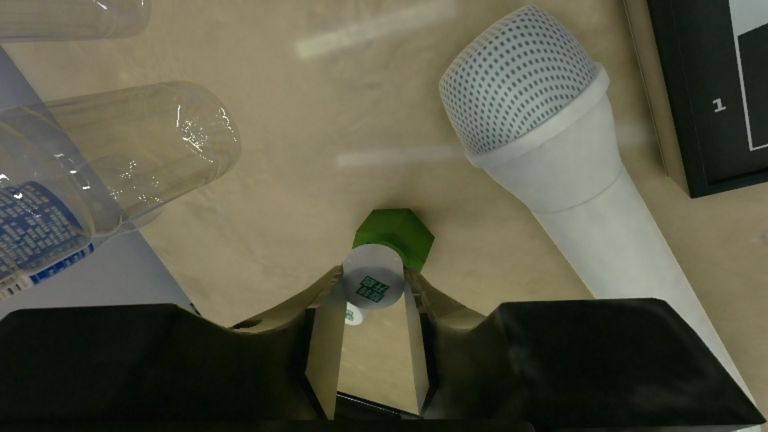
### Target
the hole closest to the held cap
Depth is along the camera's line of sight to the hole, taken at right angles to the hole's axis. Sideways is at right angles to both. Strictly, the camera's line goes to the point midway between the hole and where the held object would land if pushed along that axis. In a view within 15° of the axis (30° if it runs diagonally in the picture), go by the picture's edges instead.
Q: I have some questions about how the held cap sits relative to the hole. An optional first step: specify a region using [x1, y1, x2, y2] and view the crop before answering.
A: [300, 170, 480, 350]
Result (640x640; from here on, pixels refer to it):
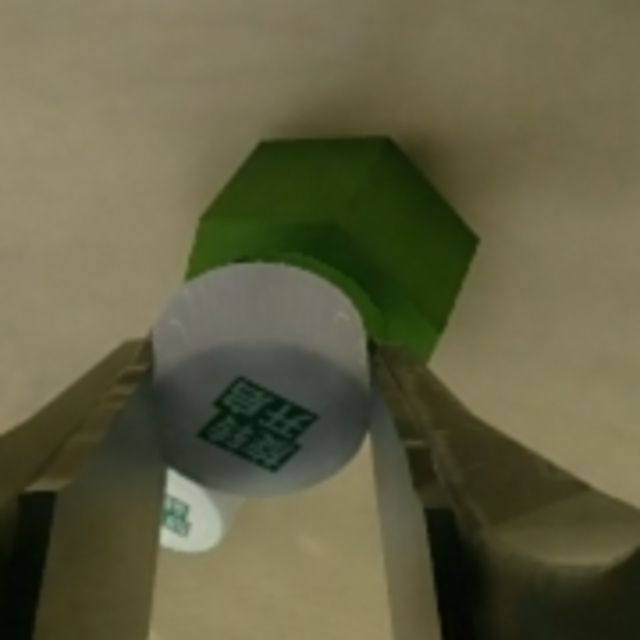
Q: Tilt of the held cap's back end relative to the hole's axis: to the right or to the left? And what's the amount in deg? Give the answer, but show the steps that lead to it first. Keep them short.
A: Leading end at (258, 344)
10 mm back along its center line: (257, 396)
If it were straight, that would be at (229, 392)
The difference has a component of 26.6 px to the right
At about 7.5 px/mm, that's 26.6 / 7.5 = 3.5 mm
Its back end leans asin(3.5 / 10) = 20° that way, so its leading end points to the left
Final answer: 20 degrees right
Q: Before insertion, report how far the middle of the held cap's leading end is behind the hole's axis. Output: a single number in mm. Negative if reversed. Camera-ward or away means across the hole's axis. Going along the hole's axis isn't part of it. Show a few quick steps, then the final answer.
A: Leading end at (258, 344), hole at (299, 328)
Gap along the axis ≈ 21.1 mm
Pushed straight in, it lands at (311, 256)
Its miss has a component of 67.3 px toward the viewer
Scale that way ≈ 4.4 px/mm
Offset = 67.3 / 4.4 = 15.3 mm
Final answer: -15.3
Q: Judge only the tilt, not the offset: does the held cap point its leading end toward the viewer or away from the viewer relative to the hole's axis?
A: away
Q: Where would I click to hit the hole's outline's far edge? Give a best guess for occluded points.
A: (267, 381)
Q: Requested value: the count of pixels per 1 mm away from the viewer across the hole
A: 4.2
